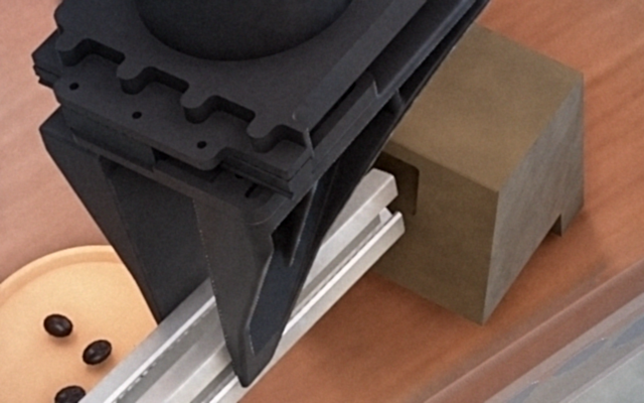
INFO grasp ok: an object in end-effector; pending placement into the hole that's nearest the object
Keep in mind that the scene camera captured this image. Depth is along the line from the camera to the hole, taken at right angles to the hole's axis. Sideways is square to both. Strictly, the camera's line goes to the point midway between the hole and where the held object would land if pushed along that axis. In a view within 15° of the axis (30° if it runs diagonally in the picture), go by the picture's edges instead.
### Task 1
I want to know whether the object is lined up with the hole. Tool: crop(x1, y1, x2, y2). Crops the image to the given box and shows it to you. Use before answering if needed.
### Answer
crop(300, 50, 500, 250)
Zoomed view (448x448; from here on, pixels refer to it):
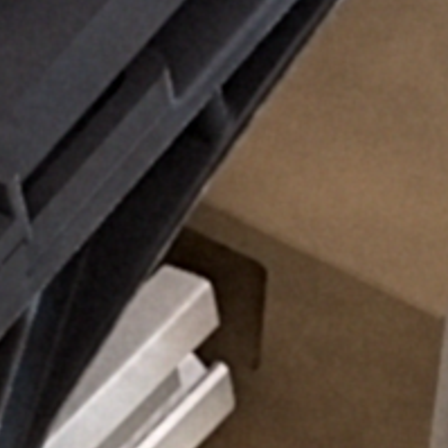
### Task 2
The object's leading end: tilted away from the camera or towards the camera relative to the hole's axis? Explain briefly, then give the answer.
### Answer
If it were straight, the object would be seen about 58° from end-on
It's seen about 56° from end-on
Its rear end leans 58 - 56 = 2° towards the camera, so its leading end points away from the camera
Answer: Away
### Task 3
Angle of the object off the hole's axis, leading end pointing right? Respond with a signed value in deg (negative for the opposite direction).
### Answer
7
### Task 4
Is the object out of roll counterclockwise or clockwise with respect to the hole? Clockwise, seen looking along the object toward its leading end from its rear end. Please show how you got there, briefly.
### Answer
Across its leading end, its midline runs from (88, 298) to (223, 347)
Matched to the hole, that would run from (87, 280) to (224, 364)
So it's rolled about 17° counterclockwise
Answer: Counterclockwise
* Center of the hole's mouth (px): (186, 282)
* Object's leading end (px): (155, 322)
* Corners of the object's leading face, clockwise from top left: (74, 233), (210, 281), (235, 411), (102, 362)
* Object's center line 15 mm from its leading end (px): (83, 394)
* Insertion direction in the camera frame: [0.52, -0.68, 0.52]
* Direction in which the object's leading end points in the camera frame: [0.60, -0.59, 0.54]
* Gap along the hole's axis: 7.5 mm
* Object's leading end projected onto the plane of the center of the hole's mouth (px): (186, 281)
